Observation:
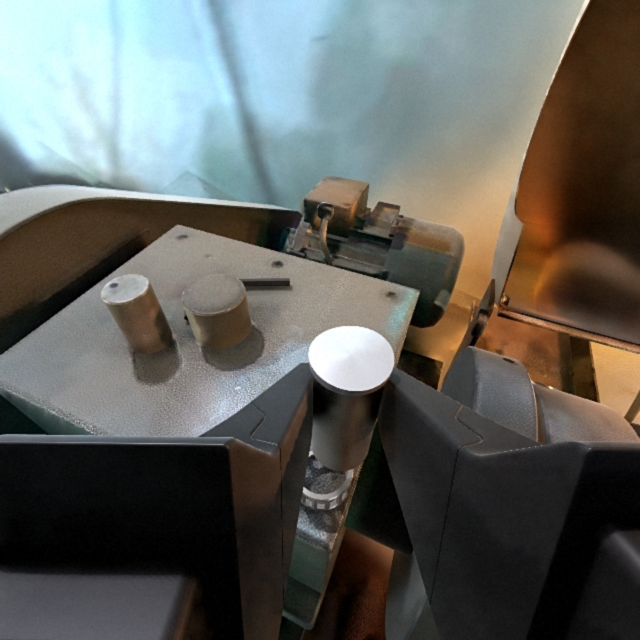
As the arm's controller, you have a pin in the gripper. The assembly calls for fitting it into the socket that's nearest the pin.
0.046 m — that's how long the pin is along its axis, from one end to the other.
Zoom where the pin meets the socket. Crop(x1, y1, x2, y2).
crop(200, 320, 450, 570)
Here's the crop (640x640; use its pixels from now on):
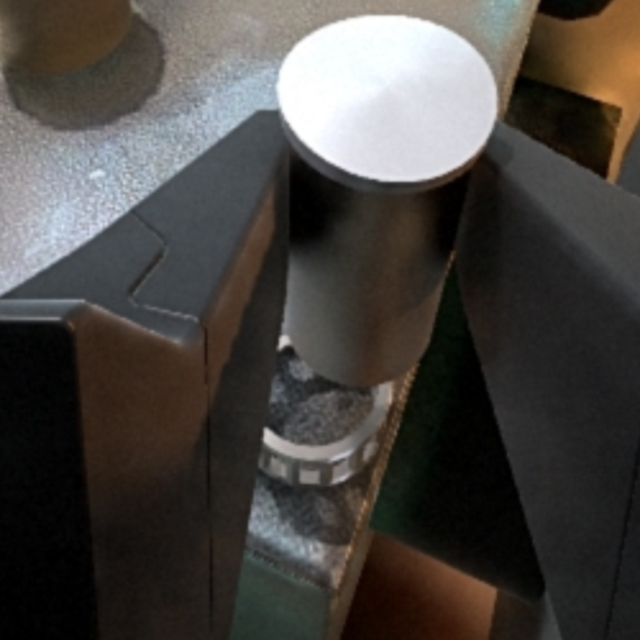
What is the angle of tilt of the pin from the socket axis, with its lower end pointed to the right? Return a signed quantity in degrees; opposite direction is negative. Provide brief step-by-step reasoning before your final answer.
Lower end at (357, 314)
30 mm back along its center line: (374, 181)
If it were straight, that would be at (373, 195)
The difference has a component of 0.5 px to the right
At about 9.15 px/mm, that's 0.5 / 9.15 = 0.1 mm
Its back end leans asin(0.1 / 30) = 0° that way
Answer: 0
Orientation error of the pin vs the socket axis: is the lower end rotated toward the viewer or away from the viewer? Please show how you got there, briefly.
If it were straight, the pin would be seen about 24° from end-on
It's seen about 28° from end-on
Its back end leans 28 - 24 = 4° away from the viewer, so its lower end points toward the viewer
Answer: Toward
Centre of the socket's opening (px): (312, 375)
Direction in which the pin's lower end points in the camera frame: [-0.02, 0.73, 0.68]
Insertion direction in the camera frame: [-0.02, 0.69, 0.72]
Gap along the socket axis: 23.1 mm
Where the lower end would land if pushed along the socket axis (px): (349, 380)
